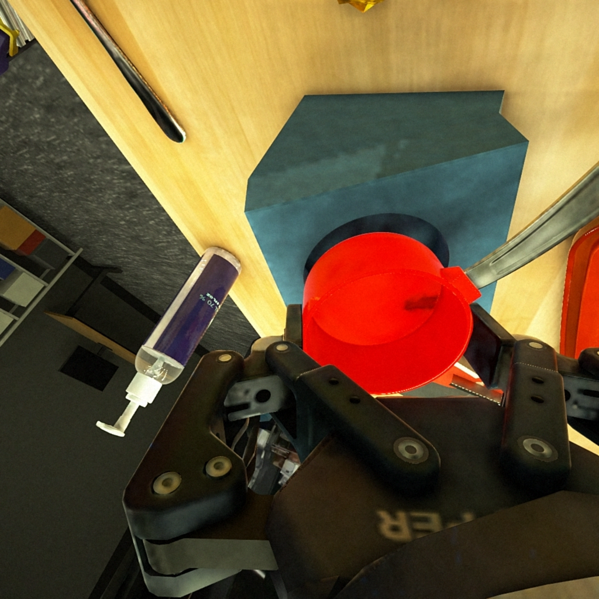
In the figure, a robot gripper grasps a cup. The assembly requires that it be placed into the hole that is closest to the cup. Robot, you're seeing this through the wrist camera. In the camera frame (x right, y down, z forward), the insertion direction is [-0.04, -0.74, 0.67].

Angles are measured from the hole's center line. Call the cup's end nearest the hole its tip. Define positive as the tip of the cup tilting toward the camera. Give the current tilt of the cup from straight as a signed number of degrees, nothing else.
-12
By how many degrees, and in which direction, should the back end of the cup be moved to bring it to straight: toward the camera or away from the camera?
12°, away from the camera
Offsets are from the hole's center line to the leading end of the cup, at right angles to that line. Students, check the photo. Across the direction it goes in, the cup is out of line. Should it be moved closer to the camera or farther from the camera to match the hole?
Closer
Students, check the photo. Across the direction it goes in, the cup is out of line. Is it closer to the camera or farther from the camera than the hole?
Farther
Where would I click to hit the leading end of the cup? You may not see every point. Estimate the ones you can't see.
(372, 293)
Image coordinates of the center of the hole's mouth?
(374, 274)
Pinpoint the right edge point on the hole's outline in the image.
(449, 255)
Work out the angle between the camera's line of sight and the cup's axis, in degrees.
37°
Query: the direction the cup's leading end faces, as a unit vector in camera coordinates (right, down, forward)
[0.02, -0.59, 0.81]
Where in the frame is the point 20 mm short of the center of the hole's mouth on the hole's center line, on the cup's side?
(382, 303)
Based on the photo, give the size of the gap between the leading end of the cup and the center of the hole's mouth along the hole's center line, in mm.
9 mm
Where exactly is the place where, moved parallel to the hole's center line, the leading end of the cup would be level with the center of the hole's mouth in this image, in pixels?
(369, 281)
